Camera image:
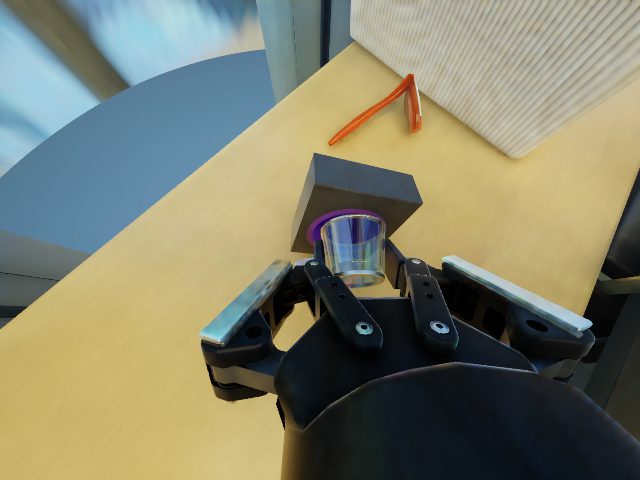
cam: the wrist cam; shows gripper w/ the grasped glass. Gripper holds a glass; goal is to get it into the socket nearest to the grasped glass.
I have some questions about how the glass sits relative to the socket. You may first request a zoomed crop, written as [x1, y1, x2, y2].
[300, 150, 450, 300]
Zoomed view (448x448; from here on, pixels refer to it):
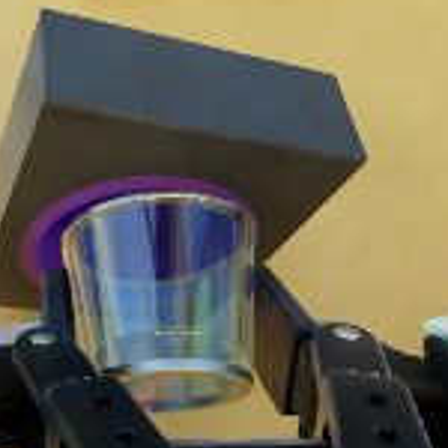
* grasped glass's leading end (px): (156, 241)
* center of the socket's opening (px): (137, 252)
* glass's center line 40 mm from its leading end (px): (168, 394)
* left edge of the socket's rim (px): (39, 266)
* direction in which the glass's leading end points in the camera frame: [0.00, -0.90, 0.43]
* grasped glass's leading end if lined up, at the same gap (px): (138, 262)
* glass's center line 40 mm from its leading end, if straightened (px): (177, 387)
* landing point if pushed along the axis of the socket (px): (155, 232)
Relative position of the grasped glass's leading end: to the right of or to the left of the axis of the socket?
right
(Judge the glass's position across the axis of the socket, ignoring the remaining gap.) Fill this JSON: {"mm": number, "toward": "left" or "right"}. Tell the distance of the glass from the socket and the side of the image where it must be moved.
{"mm": 5, "toward": "left"}
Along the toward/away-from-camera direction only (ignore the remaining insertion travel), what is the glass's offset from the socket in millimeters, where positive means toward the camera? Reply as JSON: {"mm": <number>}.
{"mm": 9}
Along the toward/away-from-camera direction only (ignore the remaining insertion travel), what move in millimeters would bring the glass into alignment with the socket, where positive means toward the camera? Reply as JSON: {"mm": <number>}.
{"mm": -9}
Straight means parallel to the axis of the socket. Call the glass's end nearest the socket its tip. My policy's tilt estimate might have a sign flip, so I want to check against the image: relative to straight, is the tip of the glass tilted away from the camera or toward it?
The tip is tilted toward the camera.
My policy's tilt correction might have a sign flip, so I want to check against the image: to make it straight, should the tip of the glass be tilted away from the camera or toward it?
The tip should be tilted away from the camera.
